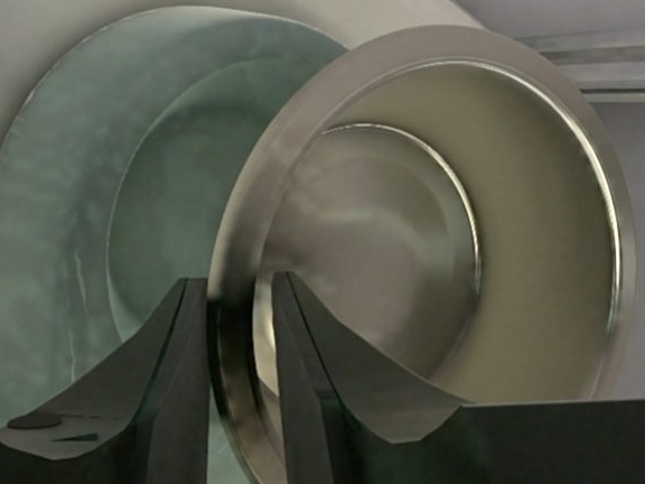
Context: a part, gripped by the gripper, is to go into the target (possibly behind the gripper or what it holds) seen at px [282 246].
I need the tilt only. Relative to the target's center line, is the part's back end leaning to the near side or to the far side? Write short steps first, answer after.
If it were straight, the part would be seen about 47° from end-on
It's seen about 35° from end-on
Its back end leans 47 - 35 = 12° to the near side, so its leading end points to the far side
Answer: near side
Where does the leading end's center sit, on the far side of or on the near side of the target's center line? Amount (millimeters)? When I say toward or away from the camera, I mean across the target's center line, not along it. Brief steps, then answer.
Leading end at (362, 275), target at (282, 246)
Gap along the axis ≈ 29.9 mm
Pushed straight in, it lands at (301, 256)
Its miss has a component of 21.4 px to the far side
Scale that way ≈ 2.23 px/mm
Offset = 21.4 / 2.23 = 9.6 mm
Answer: far side, 9.6 mm
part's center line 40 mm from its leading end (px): (453, 298)
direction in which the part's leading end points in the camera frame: [-0.43, -0.07, 0.90]
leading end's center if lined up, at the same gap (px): (343, 264)
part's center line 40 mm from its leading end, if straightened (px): (473, 310)
